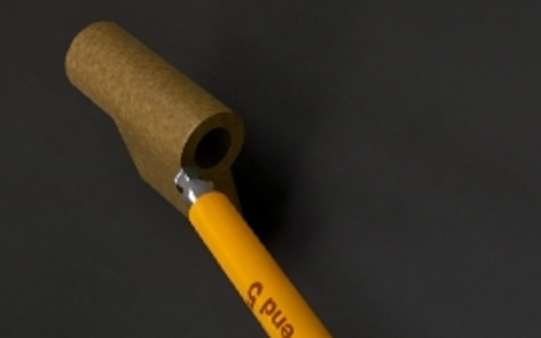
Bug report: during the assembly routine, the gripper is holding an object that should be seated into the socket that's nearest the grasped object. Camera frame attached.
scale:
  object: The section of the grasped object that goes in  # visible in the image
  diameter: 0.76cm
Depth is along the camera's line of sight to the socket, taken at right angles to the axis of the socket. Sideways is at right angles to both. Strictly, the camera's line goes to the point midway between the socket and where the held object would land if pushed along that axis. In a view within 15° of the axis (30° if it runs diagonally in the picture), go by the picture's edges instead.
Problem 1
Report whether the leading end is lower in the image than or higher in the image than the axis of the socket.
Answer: Lower
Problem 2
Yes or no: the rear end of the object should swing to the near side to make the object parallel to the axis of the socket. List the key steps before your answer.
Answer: If it were straight, the object would be seen about 51° from end-on
It's seen about 41° from end-on
Its rear end leans 51 - 41 = 10° to the near side, so its leading end points to the far side
Answer: No
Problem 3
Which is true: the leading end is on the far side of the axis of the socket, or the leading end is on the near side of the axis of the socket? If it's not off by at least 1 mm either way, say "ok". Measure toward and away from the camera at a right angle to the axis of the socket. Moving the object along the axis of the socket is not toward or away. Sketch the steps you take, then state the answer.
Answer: Leading end at (183, 174), socket at (213, 148)
Gap along the axis ≈ 3.0 mm
Pushed straight in, it lands at (173, 166)
Its miss has a component of 19.6 px to the near side
Scale that way ≈ 3.49 px/mm
Offset = 19.6 / 3.49 = 5.6 mm
Answer: Near side
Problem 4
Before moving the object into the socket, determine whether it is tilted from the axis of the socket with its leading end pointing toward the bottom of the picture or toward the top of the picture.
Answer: Up
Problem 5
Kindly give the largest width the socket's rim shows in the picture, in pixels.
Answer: 47 px
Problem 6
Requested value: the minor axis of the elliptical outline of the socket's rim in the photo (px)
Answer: 29 px
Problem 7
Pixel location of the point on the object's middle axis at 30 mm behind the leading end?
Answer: (256, 274)
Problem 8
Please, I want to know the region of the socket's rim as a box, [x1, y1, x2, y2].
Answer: [194, 127, 231, 169]
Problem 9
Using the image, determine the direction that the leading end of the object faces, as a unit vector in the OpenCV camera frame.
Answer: [-0.42, -0.61, 0.67]
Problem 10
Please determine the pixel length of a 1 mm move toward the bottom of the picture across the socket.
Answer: 5.4
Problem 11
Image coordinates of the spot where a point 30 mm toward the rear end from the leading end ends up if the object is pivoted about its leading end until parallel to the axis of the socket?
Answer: (292, 265)
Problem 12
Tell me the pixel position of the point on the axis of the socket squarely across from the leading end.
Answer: (222, 156)
